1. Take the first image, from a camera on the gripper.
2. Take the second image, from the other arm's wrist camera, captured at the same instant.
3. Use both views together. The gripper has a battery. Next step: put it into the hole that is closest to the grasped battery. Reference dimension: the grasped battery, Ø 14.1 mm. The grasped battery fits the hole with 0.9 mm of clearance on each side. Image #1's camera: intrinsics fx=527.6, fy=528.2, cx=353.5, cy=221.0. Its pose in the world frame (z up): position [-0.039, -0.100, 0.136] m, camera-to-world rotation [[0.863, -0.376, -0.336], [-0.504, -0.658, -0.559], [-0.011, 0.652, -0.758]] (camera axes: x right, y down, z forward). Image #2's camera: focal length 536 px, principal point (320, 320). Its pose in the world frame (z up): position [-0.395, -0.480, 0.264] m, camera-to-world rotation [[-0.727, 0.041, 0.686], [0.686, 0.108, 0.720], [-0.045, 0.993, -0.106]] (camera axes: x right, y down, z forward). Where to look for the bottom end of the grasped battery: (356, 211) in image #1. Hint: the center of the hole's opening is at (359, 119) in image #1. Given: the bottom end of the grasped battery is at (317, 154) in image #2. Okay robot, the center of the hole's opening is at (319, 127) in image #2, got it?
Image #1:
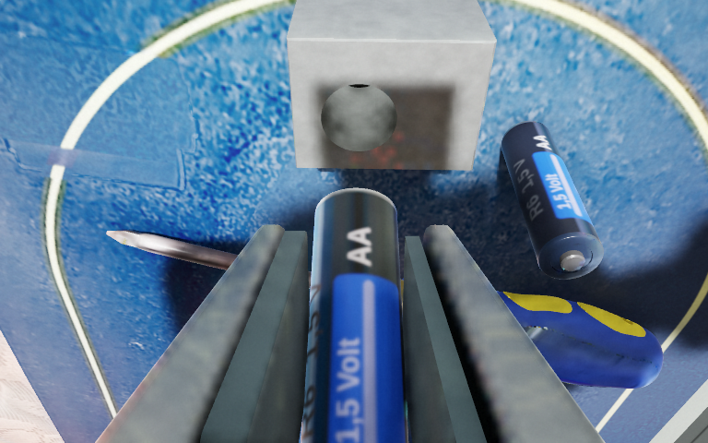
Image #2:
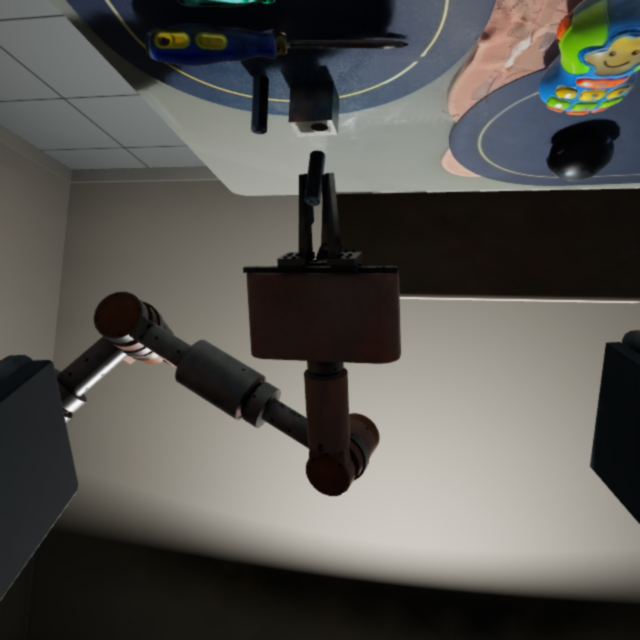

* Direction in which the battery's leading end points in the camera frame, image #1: [0.01, -0.81, 0.59]
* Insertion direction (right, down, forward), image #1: [0.01, -0.65, 0.76]
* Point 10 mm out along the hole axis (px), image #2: (318, 137)
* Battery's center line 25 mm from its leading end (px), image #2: (315, 178)
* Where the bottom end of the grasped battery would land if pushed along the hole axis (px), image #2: (319, 126)
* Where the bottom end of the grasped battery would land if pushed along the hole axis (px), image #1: (357, 129)
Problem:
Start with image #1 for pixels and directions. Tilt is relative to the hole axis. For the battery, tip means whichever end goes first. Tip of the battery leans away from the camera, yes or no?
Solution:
No
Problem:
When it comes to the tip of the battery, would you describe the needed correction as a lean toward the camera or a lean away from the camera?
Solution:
Away
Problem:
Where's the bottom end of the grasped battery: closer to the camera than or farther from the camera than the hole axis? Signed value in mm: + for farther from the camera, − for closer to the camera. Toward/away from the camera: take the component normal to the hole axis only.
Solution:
2.5
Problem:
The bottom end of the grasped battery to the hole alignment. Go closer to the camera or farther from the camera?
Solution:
Closer
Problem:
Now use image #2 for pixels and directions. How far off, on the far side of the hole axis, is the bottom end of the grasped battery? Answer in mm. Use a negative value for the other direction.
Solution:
-2.5
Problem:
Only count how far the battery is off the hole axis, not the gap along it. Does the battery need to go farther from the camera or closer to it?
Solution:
Farther from the camera, by 2.5 mm.
